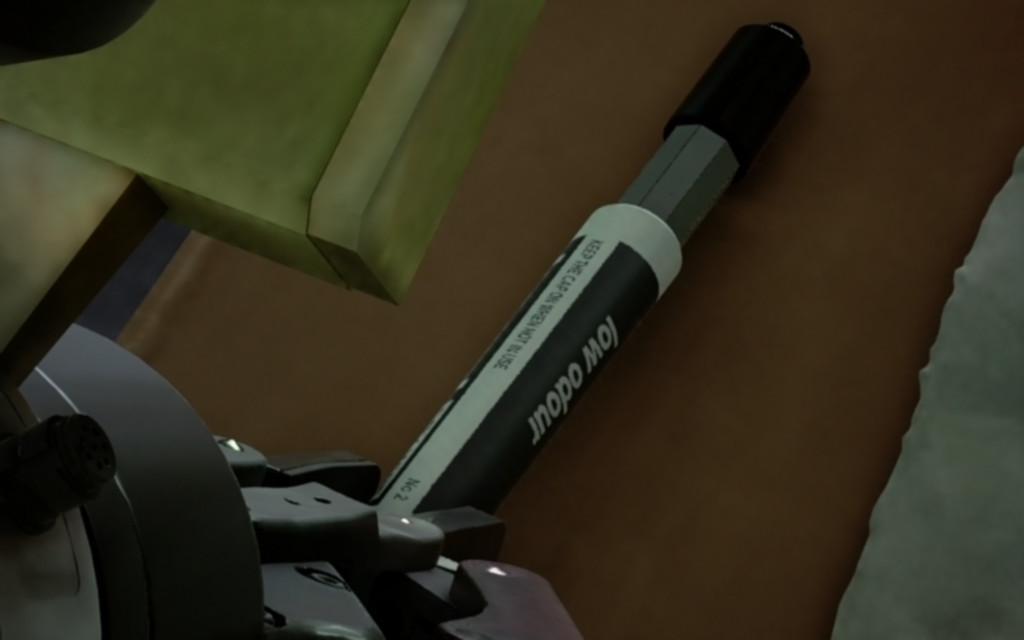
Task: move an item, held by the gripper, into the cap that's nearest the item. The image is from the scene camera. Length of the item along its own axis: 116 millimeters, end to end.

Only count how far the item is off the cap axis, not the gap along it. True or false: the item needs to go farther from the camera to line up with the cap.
True
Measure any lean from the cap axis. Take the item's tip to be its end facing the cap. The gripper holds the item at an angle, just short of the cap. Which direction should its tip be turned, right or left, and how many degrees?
Left, 2.2 degrees
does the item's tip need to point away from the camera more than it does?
no
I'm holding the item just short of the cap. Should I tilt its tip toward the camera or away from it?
Toward the camera.
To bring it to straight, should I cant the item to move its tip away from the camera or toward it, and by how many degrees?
Tip toward the camera, 4.8°
